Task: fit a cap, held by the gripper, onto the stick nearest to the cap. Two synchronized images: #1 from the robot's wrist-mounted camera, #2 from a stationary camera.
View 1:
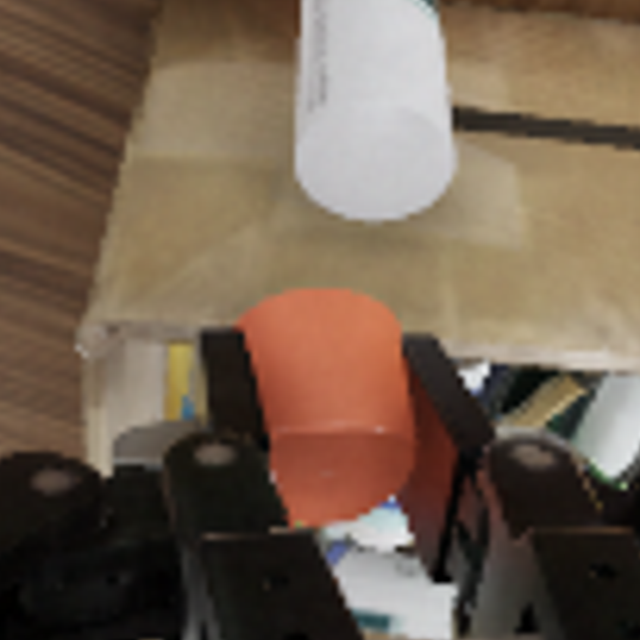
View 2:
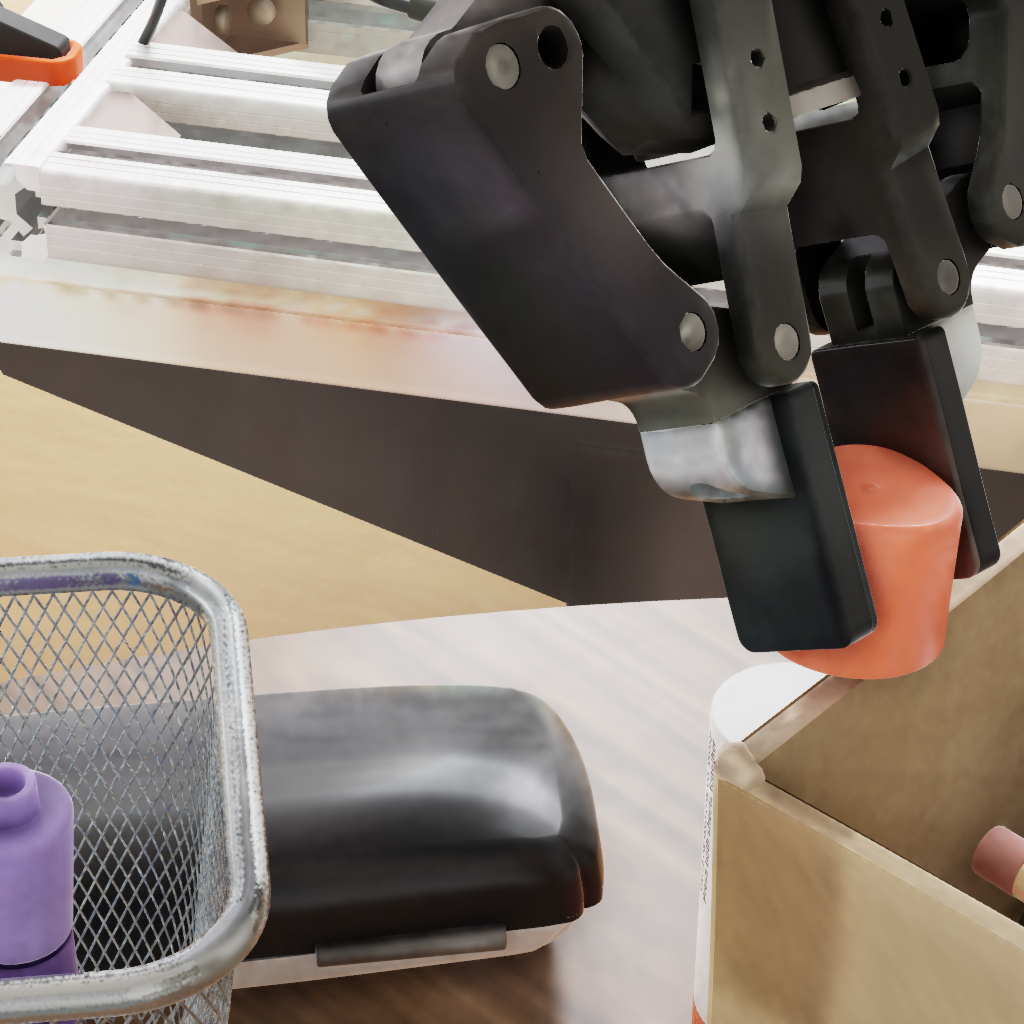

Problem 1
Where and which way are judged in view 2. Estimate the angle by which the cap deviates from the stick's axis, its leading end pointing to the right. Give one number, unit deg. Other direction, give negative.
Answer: -2

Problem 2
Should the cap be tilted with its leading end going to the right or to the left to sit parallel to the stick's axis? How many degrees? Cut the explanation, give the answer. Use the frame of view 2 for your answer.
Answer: right, 2°
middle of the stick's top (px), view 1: (374, 164)
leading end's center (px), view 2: (850, 630)
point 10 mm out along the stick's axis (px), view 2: (797, 661)
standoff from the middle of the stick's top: 28 mm
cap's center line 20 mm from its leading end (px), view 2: (866, 513)
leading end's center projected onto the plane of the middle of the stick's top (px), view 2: (838, 773)

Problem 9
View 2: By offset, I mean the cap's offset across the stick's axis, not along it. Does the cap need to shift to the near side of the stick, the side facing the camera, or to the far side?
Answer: far
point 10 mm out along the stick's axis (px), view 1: (375, 207)
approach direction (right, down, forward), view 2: [-0.01, 0.82, 0.57]
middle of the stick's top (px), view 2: (793, 711)
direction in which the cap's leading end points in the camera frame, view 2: [-0.06, 0.87, 0.49]
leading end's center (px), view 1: (314, 347)
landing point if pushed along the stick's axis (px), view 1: (319, 221)

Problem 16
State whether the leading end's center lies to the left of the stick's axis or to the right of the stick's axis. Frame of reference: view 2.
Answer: right

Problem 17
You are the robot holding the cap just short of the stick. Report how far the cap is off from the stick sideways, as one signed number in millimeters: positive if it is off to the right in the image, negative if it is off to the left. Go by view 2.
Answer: +8 mm

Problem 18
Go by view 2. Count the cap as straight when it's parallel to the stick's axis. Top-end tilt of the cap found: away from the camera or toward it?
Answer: The top end is tilted 6° away from the camera.
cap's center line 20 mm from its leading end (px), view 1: (323, 453)

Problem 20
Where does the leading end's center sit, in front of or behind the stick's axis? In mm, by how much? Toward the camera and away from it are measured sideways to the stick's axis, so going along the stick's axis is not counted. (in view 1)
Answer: behind, 13 mm

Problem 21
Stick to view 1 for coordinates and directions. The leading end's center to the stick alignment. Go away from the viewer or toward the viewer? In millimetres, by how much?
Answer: toward, 13 mm
